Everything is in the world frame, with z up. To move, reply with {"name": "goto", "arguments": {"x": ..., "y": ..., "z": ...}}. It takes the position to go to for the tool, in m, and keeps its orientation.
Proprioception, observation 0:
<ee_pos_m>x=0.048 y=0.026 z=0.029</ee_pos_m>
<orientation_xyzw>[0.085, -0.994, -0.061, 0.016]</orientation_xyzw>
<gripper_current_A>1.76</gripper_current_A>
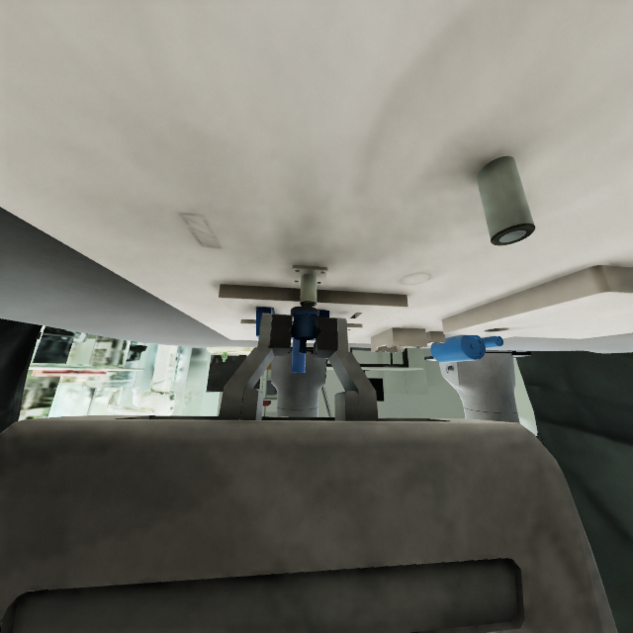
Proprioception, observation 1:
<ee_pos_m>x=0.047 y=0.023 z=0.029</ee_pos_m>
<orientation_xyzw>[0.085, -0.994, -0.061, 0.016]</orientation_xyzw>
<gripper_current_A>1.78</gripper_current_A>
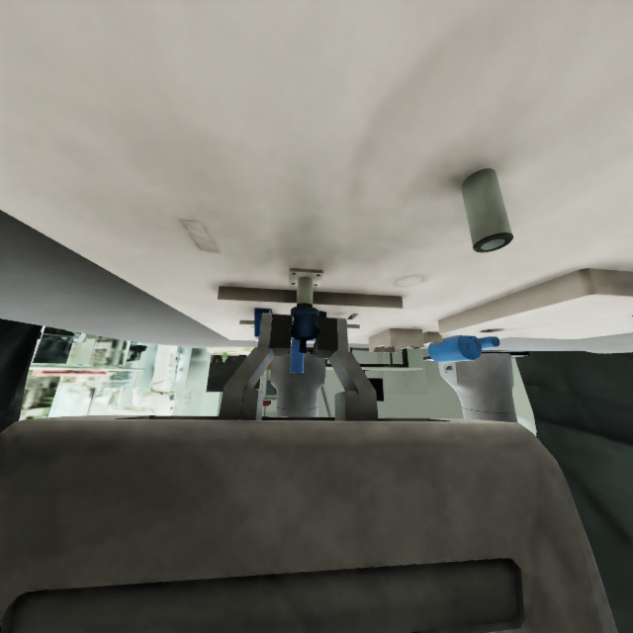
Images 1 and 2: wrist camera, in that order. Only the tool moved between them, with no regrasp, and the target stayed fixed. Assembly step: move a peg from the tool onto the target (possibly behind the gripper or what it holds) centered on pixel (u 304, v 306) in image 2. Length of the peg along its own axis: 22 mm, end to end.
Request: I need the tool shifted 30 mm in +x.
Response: {"name": "goto", "arguments": {"x": 0.077, "y": 0.023, "z": 0.029}}

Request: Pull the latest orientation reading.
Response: [0.085, -0.994, -0.061, 0.016]

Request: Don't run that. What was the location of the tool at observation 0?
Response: x=0.048 y=0.026 z=0.029
